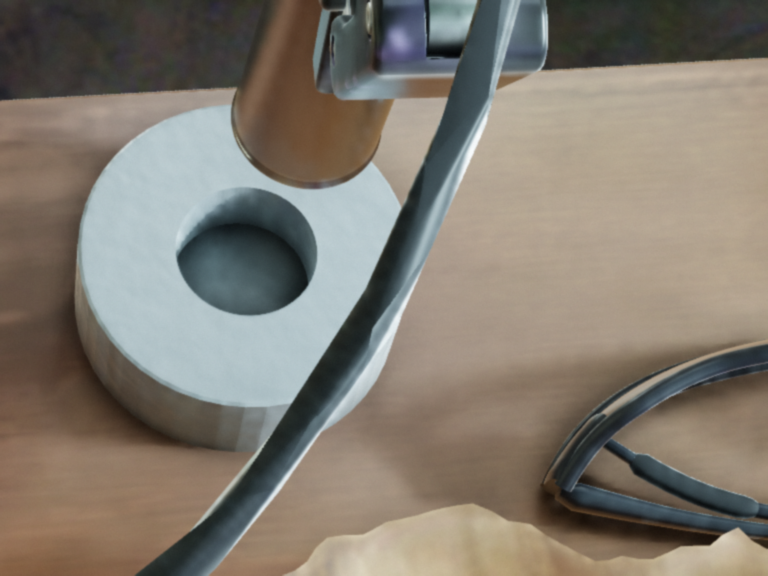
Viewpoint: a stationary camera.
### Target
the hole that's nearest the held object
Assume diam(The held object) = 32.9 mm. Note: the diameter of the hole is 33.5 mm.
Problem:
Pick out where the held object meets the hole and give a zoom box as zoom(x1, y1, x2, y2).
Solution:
zoom(90, 10, 490, 410)
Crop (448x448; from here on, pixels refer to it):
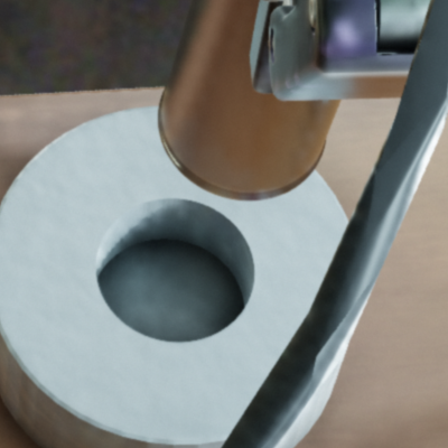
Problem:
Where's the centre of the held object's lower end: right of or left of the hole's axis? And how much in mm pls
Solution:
right, 7.0 mm
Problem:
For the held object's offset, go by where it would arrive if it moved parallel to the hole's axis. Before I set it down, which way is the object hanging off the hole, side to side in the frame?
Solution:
Right
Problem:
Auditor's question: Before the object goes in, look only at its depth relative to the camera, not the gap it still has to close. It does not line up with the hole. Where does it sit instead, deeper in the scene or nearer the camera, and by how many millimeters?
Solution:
Deeper in the scene, 3.8 mm
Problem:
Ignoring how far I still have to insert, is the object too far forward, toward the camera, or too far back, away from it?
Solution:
It's too far back.
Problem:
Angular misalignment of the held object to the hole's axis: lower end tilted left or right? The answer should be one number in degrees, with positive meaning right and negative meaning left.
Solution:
-3
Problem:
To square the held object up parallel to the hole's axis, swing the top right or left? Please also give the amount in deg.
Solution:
left, 3°
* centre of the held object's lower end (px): [241, 125]
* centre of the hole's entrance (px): [175, 269]
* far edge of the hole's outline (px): [190, 200]
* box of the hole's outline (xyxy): [95, 198, 254, 342]
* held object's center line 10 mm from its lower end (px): [250, 100]
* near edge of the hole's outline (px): [160, 340]
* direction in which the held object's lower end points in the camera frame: [-0.19, 0.42, 0.89]
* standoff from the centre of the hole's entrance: 59.9 mm
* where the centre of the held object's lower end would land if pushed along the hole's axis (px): [211, 260]
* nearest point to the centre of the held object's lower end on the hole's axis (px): [202, 135]
